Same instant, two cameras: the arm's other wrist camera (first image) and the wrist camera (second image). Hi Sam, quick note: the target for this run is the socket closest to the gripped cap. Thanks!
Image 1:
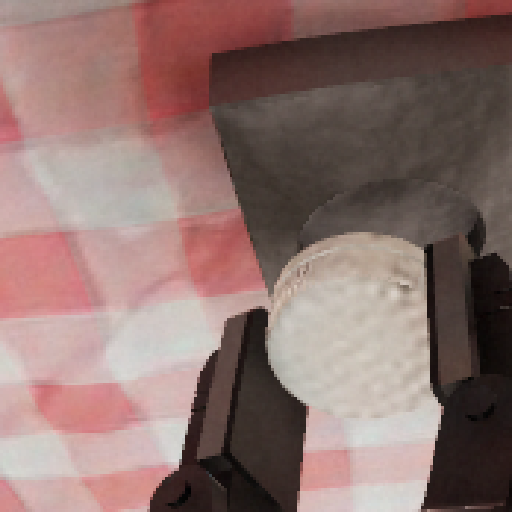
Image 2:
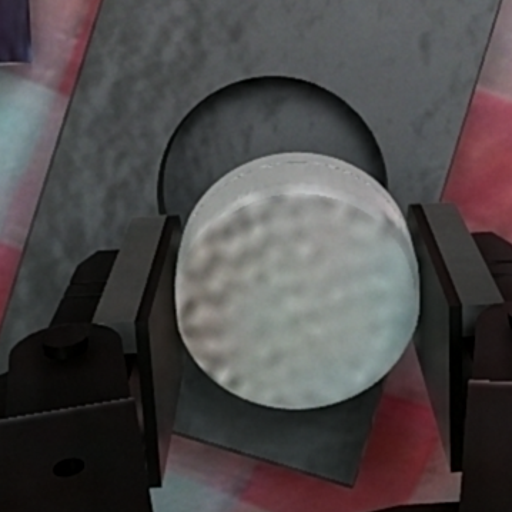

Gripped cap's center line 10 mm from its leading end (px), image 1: [363, 344]
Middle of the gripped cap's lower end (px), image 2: [296, 261]
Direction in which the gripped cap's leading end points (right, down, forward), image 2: [-0.04, -0.27, 0.96]
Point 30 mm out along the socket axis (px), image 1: [409, 366]
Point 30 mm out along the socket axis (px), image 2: [266, 212]
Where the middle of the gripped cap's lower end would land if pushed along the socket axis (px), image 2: [297, 242]
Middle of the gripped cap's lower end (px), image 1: [365, 308]
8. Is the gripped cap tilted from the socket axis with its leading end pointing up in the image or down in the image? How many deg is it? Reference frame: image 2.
Up, 16°
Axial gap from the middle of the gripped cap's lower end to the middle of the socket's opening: 20.1 mm
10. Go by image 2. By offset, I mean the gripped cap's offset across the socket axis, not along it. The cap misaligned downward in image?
Yes
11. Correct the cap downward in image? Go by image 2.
No
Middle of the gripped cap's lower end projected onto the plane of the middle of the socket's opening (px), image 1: [356, 228]
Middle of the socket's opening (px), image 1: [391, 245]
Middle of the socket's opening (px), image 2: [272, 191]
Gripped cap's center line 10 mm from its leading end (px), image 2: [297, 292]
